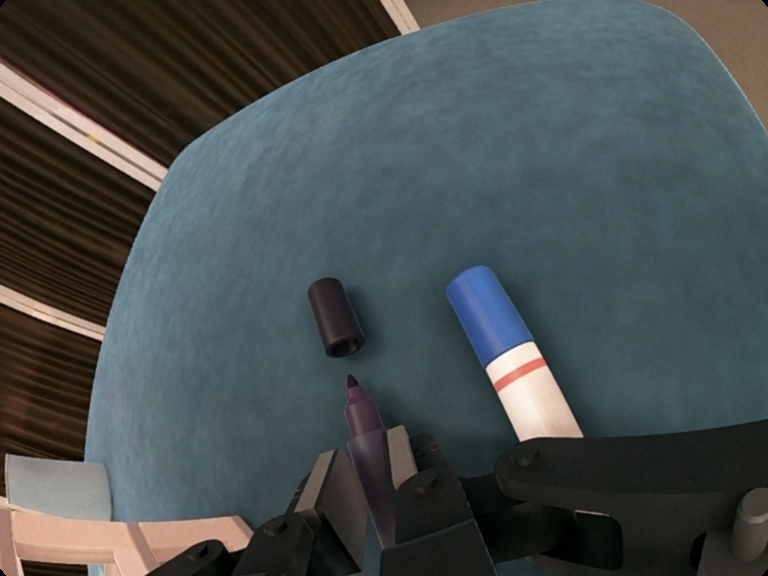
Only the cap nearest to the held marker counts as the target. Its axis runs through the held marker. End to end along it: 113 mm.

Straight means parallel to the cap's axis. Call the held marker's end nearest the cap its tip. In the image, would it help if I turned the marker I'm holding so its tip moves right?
No

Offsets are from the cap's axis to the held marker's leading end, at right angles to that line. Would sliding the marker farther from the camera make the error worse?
No

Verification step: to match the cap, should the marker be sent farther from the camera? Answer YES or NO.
YES

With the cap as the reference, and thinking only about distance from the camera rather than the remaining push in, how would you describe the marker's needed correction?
Further from the camera

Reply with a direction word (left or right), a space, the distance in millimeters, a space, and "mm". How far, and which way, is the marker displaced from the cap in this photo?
left 3 mm

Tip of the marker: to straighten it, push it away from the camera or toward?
Toward
